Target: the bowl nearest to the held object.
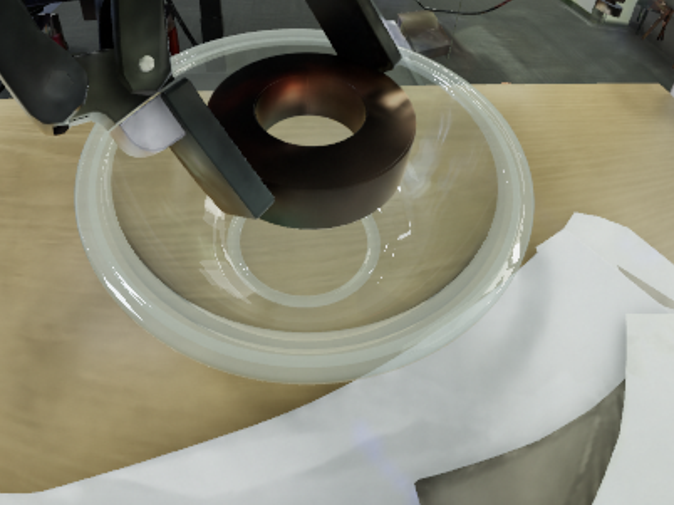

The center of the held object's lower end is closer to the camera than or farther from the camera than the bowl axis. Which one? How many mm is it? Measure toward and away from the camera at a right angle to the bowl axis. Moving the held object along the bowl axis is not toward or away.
closer, 15.2 mm

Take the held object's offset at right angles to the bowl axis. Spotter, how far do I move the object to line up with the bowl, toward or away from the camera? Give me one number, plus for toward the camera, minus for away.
-15.2 mm
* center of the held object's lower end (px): x=309, y=149
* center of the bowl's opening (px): x=305, y=129
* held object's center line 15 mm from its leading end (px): x=310, y=115
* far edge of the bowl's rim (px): x=310, y=33
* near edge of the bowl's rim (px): x=301, y=344
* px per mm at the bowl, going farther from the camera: 1.7
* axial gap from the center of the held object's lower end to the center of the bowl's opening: 4.1 mm
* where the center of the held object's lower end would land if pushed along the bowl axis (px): x=309, y=157
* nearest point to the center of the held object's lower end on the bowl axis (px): x=306, y=120
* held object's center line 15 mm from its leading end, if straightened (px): x=310, y=114
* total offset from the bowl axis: 15.2 mm
